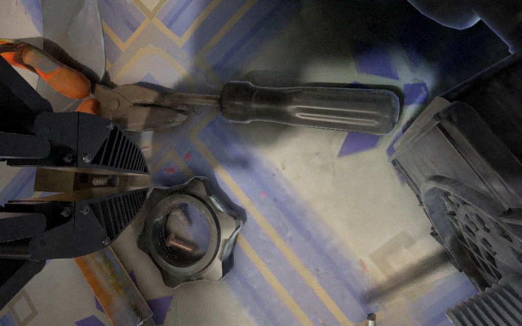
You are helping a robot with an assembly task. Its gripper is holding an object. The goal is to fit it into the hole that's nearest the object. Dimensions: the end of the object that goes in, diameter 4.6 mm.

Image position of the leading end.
[92, 181]
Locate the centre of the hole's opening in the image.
[84, 178]
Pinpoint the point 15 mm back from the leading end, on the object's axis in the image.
[114, 180]
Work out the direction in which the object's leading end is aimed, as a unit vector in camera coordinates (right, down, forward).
[-0.98, 0.05, 0.19]
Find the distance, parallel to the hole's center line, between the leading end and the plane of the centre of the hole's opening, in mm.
1.0 mm
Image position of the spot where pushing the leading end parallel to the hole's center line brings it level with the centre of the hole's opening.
[91, 181]
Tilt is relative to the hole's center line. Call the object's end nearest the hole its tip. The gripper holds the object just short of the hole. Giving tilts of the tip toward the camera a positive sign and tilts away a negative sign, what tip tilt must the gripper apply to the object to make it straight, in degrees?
-5°
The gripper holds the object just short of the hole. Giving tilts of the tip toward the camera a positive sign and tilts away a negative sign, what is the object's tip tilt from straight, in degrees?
+5°
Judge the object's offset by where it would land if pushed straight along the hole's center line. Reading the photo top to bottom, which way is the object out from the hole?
Toward the bottom
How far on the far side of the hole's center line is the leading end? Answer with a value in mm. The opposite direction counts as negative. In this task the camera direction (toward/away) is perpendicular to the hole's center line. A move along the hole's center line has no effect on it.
4.9
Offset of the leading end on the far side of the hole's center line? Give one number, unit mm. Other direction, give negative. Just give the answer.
4.9
